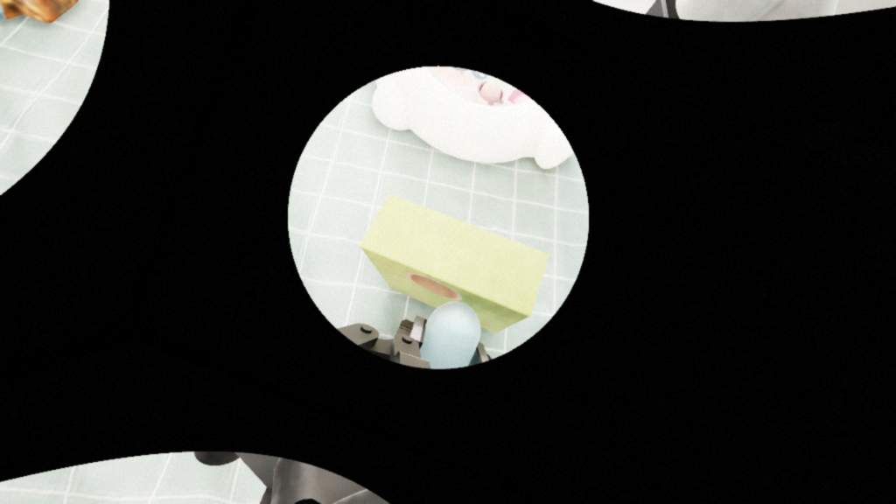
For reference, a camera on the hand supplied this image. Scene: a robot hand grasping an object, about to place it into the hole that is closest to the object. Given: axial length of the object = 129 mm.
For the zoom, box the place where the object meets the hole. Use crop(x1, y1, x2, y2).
crop(340, 220, 590, 470)
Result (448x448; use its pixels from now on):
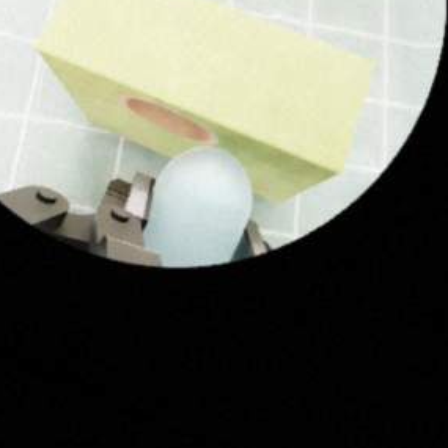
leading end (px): (224, 150)
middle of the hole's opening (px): (167, 120)
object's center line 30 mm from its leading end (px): (185, 235)
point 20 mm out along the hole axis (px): (143, 175)
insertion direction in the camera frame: [0.39, -0.86, 0.34]
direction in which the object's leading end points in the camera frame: [0.40, -0.91, -0.06]
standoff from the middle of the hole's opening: 4.1 mm
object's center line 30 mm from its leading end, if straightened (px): (186, 244)
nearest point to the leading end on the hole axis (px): (163, 131)

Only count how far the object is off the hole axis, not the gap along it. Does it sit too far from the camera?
No.

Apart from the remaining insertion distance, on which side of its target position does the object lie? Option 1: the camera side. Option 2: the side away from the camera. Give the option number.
1

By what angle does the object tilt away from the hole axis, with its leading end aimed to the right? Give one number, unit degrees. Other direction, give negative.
1.0

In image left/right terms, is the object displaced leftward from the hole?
No

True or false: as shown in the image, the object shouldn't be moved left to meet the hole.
False

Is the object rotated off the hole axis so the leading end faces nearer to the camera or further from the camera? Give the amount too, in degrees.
nearer, 23.0 deg

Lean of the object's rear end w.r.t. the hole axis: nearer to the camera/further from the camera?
further
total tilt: 23.0 deg
